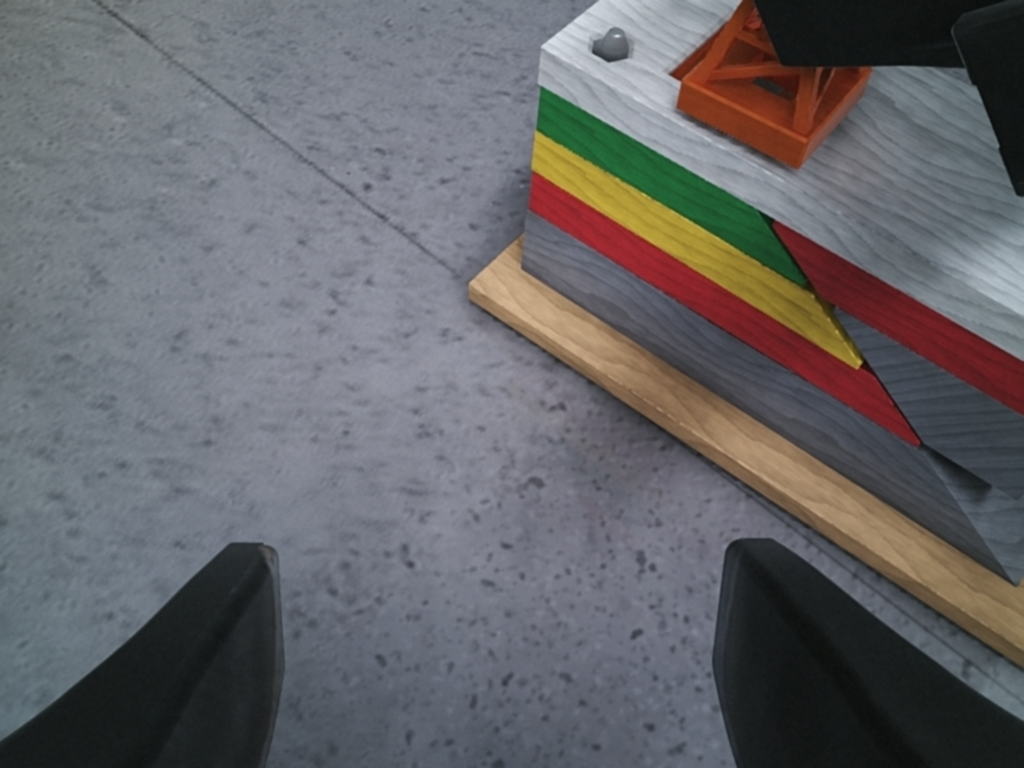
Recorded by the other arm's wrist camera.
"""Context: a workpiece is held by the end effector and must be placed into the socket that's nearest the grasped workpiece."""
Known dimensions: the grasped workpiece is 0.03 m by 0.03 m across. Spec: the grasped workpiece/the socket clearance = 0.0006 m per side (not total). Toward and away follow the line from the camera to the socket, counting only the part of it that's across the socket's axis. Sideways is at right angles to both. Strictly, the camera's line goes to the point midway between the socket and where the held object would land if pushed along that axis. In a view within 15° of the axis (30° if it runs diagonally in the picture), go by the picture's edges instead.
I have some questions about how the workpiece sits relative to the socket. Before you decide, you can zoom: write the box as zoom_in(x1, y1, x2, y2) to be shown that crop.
zoom_in(630, 0, 980, 350)
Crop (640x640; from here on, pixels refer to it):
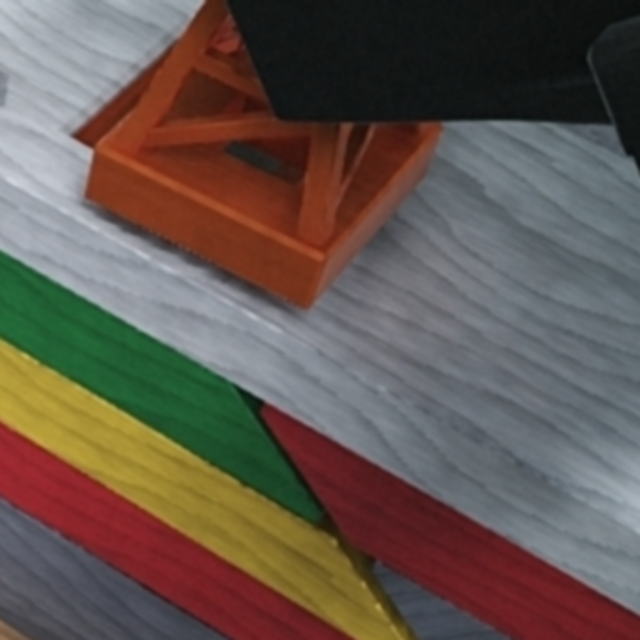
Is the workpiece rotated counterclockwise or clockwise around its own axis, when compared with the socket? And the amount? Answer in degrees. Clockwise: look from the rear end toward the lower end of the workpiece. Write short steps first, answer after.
Across its lower end, its midline runs from (146, 137) to (367, 245)
Matched to the socket, that would run from (147, 136) to (366, 246)
So it's rolled about 1° counterclockwise
Answer: Counterclockwise, 1°
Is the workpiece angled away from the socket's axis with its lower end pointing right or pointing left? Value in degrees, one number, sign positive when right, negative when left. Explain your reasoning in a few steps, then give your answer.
Lower end at (254, 190)
10 mm back along its center line: (275, 120)
If it were straight, that would be at (278, 121)
The difference has a component of 2.7 px left
At about 8.86 px/mm, that's 2.7 / 8.86 = 0.3 mm
Its rear end leans asin(0.3 / 10) = 2° that way, so its lower end points right
Answer: 2
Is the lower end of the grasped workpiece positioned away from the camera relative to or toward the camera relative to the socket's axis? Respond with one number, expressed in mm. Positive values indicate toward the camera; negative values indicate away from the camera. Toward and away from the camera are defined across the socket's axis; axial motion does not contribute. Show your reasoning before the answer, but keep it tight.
Lower end at (254, 190), socket at (240, 125)
Gap along the axis ≈ 2.0 mm
Pushed straight in, it lands at (249, 203)
Its miss has a component of 72.8 px toward the camera
Scale that way ≈ 5.32 px/mm
Offset = 72.8 / 5.32 = 13.7 mm
Answer: 13.7
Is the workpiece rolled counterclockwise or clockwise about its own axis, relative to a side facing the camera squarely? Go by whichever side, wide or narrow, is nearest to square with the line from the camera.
Clockwise
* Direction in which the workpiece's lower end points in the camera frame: [-0.03, 0.57, 0.82]
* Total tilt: 2°
